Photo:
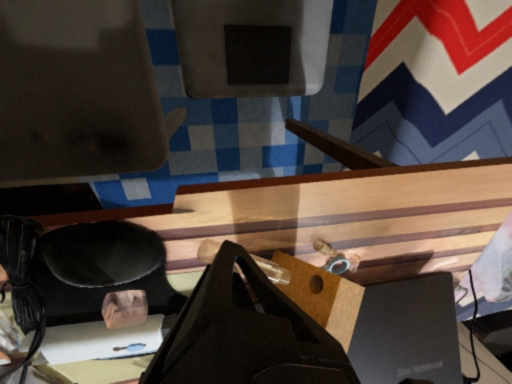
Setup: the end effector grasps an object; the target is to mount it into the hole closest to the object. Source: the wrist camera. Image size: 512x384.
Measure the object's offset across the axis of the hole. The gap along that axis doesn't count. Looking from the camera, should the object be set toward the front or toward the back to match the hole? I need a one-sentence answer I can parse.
It should be set toward the front.

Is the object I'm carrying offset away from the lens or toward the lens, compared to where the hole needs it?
It's offset away from the lens.

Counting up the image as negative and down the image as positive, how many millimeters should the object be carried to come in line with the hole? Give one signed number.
-3.3 mm
